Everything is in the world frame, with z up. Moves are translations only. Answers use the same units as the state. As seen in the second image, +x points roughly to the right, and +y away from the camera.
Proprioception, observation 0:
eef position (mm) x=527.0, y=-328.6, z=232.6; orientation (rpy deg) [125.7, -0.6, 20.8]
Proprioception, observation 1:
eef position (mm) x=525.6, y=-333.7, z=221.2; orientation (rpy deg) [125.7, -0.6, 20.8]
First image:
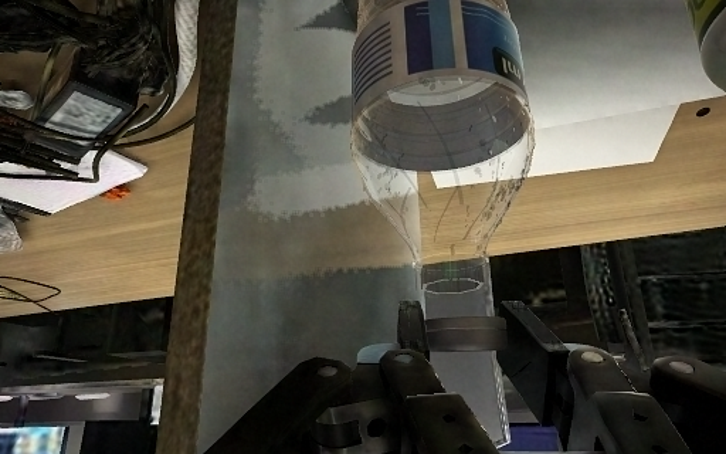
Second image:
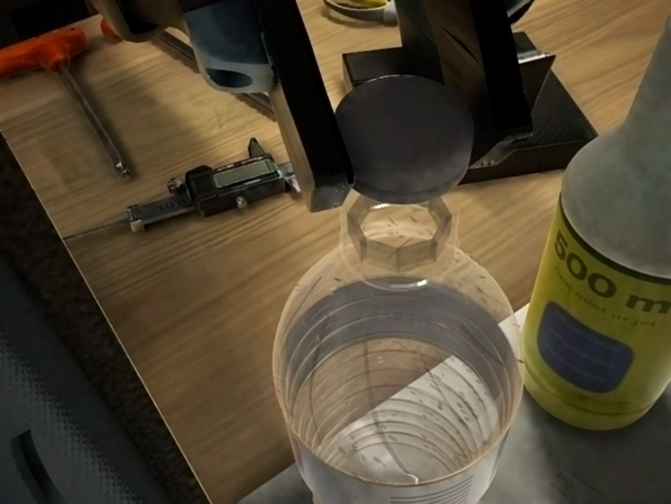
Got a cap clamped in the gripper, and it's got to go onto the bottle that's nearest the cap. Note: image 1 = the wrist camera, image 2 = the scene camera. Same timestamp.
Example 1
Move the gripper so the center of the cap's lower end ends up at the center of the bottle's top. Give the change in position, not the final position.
x=0.0, y=-4.7, z=-11.9
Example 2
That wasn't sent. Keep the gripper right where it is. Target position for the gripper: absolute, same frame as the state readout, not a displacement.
x=525.6, y=-333.7, z=221.2
